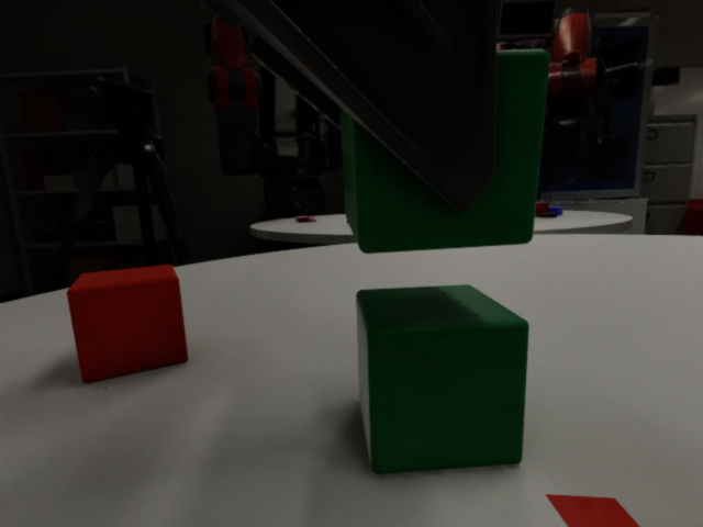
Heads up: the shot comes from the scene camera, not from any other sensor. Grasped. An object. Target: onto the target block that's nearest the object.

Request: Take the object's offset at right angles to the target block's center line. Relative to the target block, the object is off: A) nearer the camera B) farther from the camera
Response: A
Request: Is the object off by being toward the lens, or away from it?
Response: Toward the lens, 5 mm.
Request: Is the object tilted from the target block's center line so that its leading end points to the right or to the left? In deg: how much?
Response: Left, 1°
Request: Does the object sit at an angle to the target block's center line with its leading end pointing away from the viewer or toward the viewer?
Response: Away
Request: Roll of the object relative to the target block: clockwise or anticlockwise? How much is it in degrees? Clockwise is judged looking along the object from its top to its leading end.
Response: Anticlockwise, 1°
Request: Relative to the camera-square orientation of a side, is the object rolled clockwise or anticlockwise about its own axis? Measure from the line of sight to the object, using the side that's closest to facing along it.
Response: Anticlockwise
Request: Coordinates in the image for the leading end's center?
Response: (424, 230)
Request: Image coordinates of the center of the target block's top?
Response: (429, 301)
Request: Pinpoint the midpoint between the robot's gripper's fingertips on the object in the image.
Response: (445, 183)
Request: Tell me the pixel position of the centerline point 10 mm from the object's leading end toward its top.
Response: (425, 201)
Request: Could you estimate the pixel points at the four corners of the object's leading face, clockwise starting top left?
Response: (346, 220), (468, 213), (534, 245), (360, 256)
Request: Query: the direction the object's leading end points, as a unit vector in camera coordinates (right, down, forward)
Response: [0.04, 0.95, 0.31]
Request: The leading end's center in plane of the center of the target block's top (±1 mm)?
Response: No
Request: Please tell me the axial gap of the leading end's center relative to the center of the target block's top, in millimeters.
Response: 26 mm
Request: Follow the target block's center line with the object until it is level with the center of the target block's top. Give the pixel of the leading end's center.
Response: (425, 305)
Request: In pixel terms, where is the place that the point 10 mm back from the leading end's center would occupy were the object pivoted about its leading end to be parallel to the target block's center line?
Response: (424, 200)
